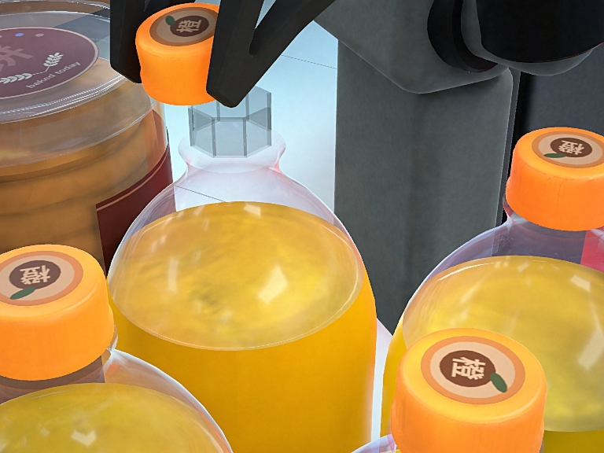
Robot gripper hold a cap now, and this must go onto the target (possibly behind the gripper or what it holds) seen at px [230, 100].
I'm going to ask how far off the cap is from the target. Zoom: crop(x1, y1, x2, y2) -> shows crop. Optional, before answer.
crop(90, 0, 320, 230)
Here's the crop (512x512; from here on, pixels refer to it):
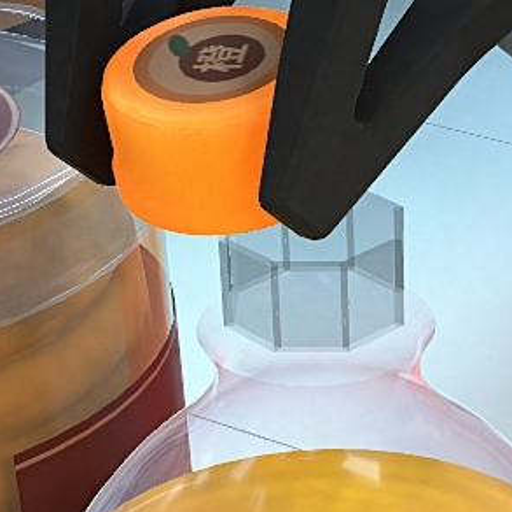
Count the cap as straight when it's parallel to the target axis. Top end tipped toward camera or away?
toward
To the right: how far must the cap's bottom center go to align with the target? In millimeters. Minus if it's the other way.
9.9
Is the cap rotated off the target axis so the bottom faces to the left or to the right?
Right
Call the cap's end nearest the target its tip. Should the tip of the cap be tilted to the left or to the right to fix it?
The tip should be tilted to the left.
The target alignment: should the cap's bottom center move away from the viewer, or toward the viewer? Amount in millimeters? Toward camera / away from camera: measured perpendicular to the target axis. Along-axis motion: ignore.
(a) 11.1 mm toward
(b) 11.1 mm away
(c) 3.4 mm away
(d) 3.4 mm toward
d
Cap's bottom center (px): [235, 165]
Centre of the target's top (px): [312, 223]
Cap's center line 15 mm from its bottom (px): [215, 67]
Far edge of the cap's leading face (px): [231, 102]
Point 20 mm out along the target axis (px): [307, 83]
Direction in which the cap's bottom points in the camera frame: [0.10, 0.74, 0.67]
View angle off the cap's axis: 57°
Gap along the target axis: 7.3 mm
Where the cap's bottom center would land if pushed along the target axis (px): [238, 215]
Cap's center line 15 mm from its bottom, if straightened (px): [229, 59]
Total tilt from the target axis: 11°
